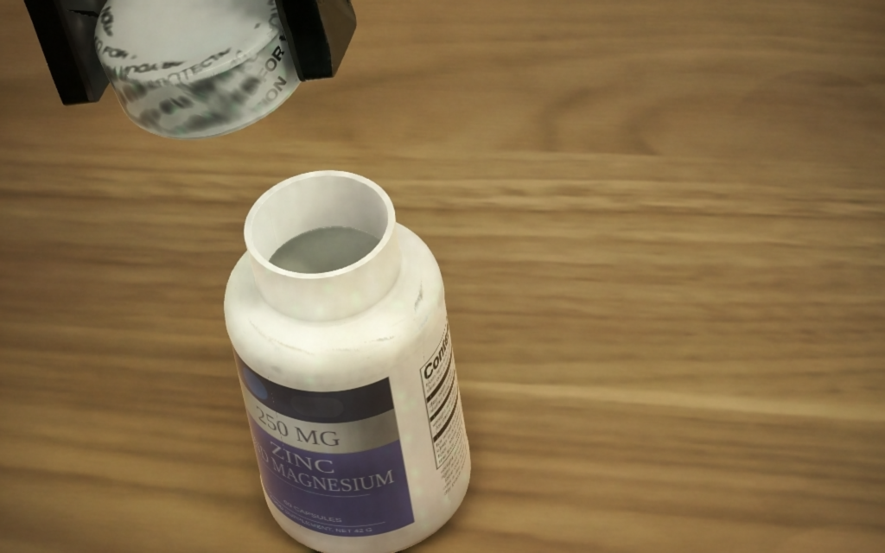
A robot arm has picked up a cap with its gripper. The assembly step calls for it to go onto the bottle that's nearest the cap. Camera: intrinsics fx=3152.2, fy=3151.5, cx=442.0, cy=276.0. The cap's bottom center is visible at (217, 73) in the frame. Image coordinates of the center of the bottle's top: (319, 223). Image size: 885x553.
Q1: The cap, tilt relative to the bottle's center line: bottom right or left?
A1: right

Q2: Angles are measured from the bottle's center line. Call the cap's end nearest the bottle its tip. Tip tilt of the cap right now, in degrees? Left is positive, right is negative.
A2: -8°

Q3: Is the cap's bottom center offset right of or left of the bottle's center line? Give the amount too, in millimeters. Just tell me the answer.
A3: 13.8 mm left

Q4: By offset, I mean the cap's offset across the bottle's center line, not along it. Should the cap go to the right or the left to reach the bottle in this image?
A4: The right

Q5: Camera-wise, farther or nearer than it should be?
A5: Nearer

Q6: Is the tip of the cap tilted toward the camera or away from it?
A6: toward

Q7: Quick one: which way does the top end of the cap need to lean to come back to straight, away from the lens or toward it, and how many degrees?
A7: Toward the lens, 3°

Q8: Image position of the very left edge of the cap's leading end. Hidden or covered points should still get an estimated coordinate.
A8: (122, 104)

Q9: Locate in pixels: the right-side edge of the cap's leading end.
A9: (314, 42)

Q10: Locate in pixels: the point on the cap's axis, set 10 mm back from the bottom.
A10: (201, 35)

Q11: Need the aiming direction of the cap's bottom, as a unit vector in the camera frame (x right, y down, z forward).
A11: [0.26, 0.69, 0.68]

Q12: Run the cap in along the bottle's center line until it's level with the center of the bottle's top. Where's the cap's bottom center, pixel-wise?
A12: (254, 243)

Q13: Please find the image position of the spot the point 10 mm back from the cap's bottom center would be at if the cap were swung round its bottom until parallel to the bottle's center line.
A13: (209, 35)

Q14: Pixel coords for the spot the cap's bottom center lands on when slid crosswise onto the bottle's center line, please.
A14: (286, 53)

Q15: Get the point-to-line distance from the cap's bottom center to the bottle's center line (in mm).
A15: 13.9
